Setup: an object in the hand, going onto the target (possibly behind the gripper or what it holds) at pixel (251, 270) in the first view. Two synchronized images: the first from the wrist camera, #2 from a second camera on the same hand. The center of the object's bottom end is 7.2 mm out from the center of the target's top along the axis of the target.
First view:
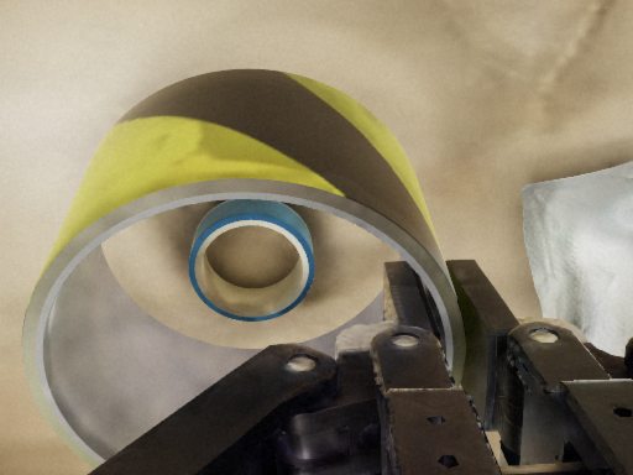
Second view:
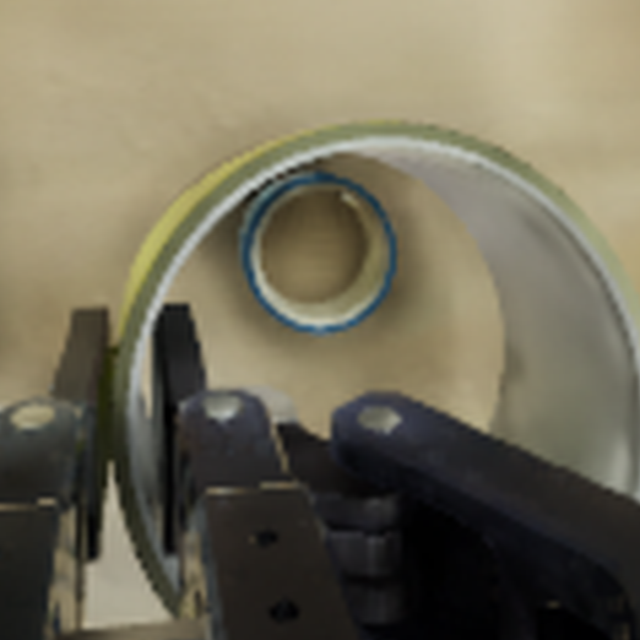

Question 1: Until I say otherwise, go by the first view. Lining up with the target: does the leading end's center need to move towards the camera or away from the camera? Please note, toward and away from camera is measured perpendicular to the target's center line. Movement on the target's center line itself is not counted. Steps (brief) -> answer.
The first view: leading end at (253,231), target at (251,270)
The second view: leading end at (324,337), target at (321,254)
Let g be the gap along the axis, d the offset away from the first view's camera, and s the offset to the right in the first view
s ≈ 0.0 mm
In the first view it looks -9.9 mm out along the axis: 0.52 g + 0.85 d = -9.9
In the second view it looks 10.8 mm out along the axis: 0.26 g - 0.56 d - 0.79 s = 10.8
Solving: g = 7.1 mm, d = -16.0 mm
Answer: away

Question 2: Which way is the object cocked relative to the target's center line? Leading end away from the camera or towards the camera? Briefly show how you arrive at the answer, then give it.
If it were straight, the object would be seen about 28° from end-on
It's seen about 32° from end-on
Its rear end leans 32 - 28 = 4° away from the camera, so its leading end points towards the camera
Answer: towards
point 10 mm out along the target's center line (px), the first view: (251,289)
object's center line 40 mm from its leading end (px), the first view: (249,331)
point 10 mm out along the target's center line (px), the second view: (331,262)
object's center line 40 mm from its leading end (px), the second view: (375,387)
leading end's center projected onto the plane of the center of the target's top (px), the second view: (317,328)
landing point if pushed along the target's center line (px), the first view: (254,218)
